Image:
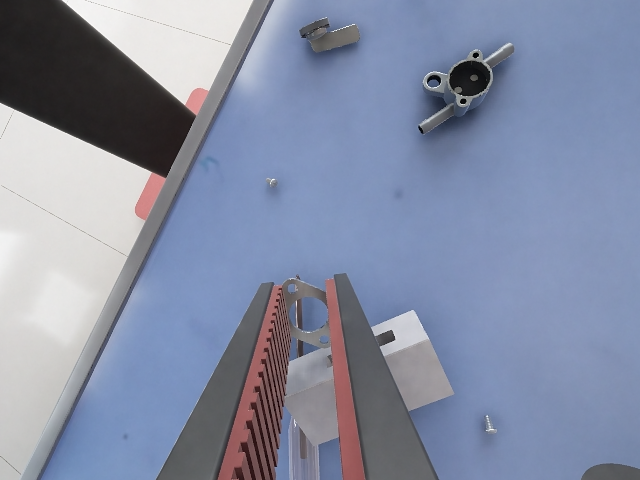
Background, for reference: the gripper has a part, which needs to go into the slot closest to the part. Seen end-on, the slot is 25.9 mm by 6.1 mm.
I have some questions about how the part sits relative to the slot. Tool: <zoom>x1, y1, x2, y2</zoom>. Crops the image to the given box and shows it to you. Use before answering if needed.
<zoom>230, 190, 430, 390</zoom>
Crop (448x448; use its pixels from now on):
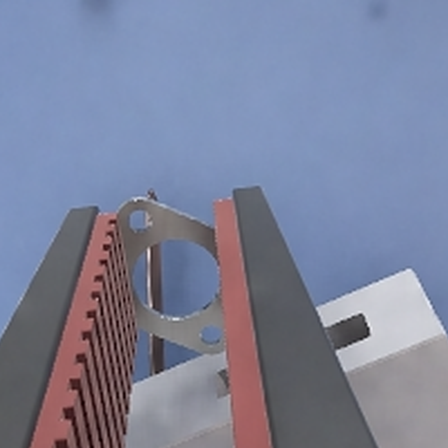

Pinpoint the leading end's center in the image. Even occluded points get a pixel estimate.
(222, 351)

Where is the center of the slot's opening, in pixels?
(290, 355)

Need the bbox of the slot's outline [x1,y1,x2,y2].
[216, 311, 372, 399]

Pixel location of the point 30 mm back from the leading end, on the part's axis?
(128, 201)

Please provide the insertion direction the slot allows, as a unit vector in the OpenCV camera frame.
[0.45, 0.84, 0.31]

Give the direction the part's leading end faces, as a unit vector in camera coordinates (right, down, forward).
[0.48, 0.84, 0.25]

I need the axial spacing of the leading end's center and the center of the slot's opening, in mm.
2.9 mm

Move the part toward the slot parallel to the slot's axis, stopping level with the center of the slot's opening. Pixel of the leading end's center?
(229, 364)

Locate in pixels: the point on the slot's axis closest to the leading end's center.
(283, 341)

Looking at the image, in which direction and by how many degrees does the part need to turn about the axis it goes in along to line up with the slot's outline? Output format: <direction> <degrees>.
clockwise 2

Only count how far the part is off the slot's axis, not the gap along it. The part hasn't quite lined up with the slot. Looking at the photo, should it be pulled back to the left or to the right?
It should be pulled back to the right.

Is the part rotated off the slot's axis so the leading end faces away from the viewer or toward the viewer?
Toward

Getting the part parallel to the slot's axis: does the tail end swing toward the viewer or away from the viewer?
Toward

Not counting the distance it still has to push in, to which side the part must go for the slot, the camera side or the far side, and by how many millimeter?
To the camera side, 6.3 mm.

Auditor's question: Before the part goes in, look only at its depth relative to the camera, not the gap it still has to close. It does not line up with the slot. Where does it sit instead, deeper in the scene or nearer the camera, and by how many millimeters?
Deeper in the scene, 6.3 mm
